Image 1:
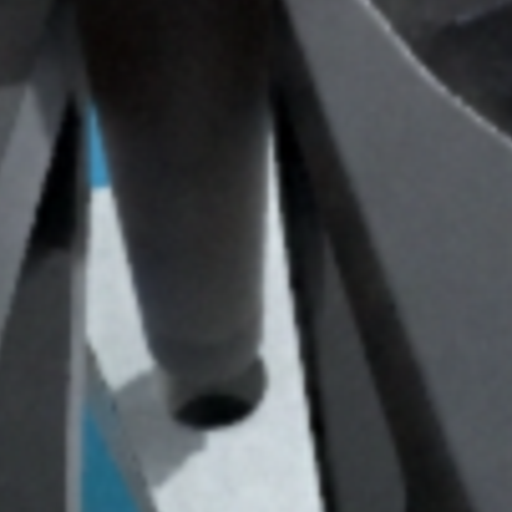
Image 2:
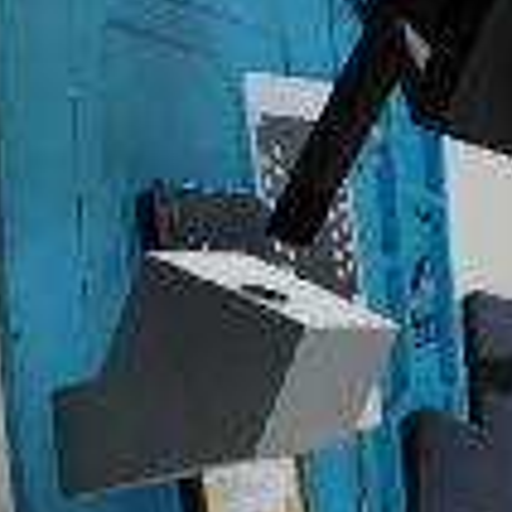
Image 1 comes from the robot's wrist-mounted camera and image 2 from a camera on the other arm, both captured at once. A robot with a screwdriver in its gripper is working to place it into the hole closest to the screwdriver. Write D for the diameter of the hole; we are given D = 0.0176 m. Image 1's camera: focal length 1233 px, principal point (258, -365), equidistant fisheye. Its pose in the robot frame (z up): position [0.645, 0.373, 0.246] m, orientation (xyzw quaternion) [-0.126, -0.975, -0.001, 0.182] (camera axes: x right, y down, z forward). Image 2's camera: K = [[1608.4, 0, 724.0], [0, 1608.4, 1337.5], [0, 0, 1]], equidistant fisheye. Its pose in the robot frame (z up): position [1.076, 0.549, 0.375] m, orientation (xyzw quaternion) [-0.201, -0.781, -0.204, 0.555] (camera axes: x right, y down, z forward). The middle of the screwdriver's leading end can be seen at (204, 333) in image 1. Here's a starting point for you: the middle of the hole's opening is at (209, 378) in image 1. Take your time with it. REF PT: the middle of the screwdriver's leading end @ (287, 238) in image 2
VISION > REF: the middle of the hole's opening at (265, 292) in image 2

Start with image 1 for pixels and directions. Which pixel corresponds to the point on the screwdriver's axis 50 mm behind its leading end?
(189, 179)
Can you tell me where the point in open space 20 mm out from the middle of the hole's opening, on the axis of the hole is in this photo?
(203, 328)
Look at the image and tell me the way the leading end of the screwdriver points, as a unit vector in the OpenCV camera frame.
[-0.01, 0.79, 0.61]
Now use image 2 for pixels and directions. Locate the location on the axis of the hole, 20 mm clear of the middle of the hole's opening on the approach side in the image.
(288, 236)
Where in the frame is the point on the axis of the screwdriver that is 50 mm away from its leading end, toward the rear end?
(357, 99)
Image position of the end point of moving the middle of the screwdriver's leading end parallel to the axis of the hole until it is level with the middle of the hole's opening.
(265, 292)
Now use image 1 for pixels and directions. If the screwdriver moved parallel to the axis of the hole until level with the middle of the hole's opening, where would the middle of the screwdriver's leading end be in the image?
(209, 381)
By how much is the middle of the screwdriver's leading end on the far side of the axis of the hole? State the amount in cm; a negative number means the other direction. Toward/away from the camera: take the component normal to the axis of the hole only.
-0.04
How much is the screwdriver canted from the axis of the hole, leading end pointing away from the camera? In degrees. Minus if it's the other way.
4
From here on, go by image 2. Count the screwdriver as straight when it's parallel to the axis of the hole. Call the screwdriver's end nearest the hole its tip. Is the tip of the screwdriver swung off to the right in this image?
No.
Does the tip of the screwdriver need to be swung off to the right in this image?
Yes.
